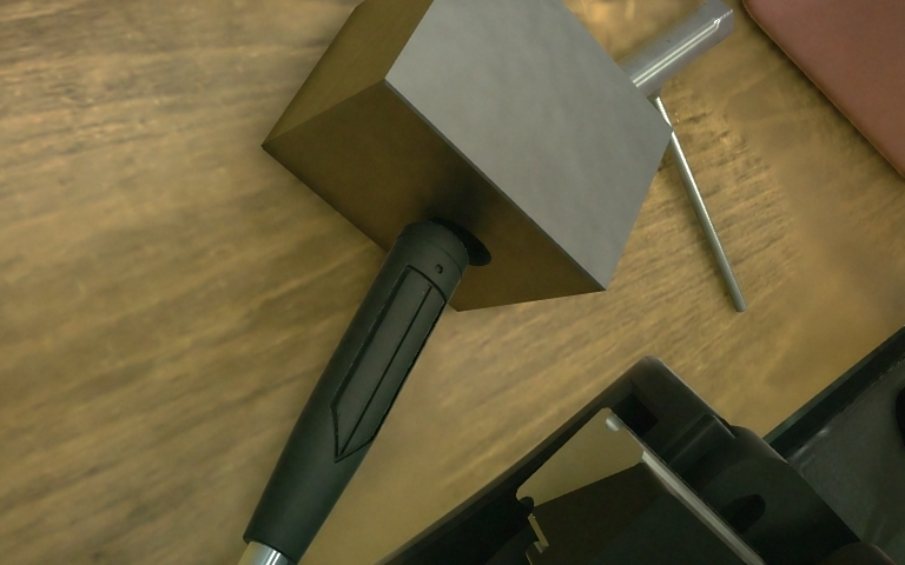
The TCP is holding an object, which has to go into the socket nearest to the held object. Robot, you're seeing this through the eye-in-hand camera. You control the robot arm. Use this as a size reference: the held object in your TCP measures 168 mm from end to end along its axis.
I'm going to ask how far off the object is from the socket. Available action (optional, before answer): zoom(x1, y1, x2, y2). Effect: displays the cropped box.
zoom(200, 80, 590, 470)
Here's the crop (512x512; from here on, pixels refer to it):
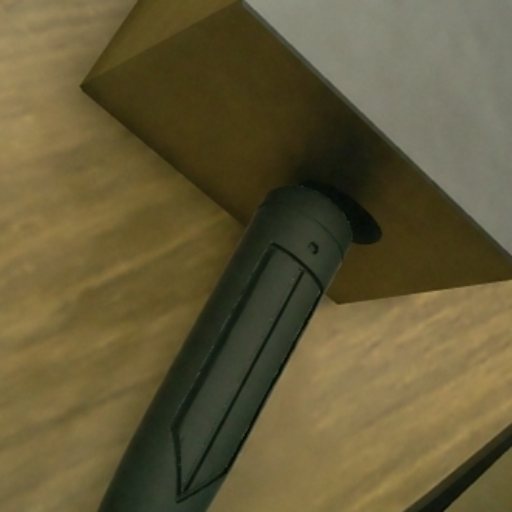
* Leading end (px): (313, 211)
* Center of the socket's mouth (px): (337, 213)
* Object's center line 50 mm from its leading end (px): (189, 436)
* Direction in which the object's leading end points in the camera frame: [0.40, -0.76, 0.52]
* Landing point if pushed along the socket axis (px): (318, 202)
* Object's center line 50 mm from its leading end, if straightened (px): (188, 446)
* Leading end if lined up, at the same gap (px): (332, 221)
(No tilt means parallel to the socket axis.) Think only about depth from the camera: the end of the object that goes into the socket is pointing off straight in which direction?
Away from the camera
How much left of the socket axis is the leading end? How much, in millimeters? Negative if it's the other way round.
4
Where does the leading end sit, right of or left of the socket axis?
Left
